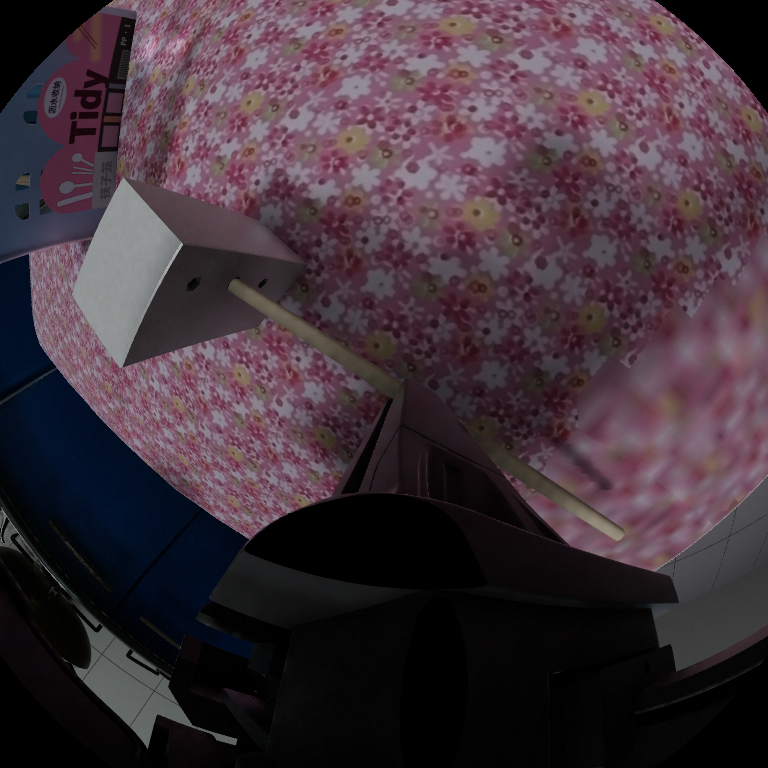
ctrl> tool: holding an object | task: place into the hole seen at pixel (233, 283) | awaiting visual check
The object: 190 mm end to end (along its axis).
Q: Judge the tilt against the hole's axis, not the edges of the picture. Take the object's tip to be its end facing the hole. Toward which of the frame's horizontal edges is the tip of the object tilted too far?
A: Toward the bottom edge

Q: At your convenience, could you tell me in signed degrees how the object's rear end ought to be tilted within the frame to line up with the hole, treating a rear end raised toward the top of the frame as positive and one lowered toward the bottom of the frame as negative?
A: -11°

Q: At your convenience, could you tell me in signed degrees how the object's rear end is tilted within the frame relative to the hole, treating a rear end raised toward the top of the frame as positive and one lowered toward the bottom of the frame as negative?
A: +11°

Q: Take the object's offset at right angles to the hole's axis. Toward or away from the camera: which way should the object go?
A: Away from the camera
